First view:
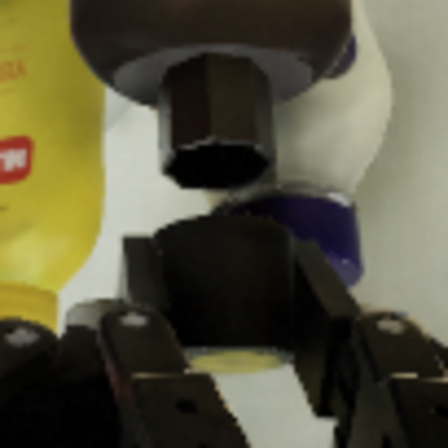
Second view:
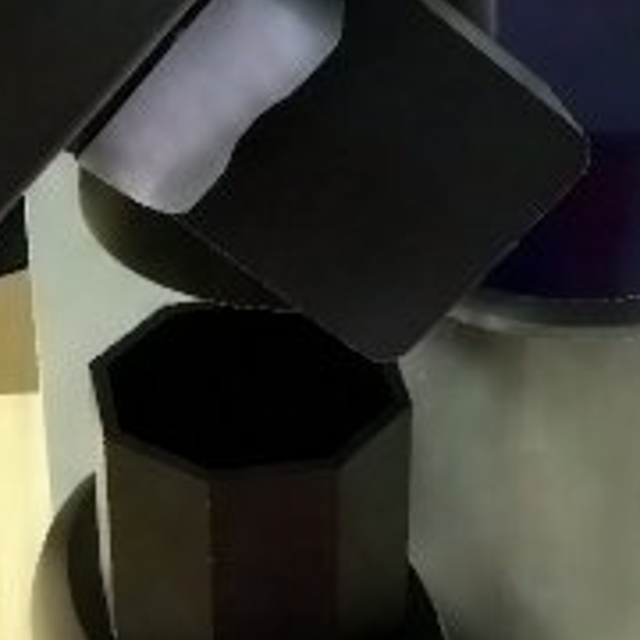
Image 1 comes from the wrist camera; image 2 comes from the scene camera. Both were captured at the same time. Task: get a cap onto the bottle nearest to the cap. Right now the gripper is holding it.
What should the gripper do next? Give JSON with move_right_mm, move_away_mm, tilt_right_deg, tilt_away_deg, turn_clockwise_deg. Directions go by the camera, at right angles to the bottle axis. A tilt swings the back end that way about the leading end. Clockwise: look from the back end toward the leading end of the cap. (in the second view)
{"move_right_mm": -3.4, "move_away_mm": -1.3, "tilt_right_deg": -1, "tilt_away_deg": 0, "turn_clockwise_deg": 0}
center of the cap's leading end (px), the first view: (219, 241)
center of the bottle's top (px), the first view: (217, 167)
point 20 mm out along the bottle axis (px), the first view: (221, 250)
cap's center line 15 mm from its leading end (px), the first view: (223, 308)
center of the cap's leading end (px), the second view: (288, 195)
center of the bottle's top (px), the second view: (247, 382)
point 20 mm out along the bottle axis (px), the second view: (243, 167)
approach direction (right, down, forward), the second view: [0.03, 0.77, 0.64]
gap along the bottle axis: 16.6 mm
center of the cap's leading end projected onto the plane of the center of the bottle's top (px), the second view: (289, 372)
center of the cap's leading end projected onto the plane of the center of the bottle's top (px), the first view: (216, 174)
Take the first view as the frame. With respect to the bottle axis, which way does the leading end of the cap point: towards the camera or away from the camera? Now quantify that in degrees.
0.9° towards
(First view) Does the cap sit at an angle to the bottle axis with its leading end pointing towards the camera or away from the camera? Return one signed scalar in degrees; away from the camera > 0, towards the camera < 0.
-0.9
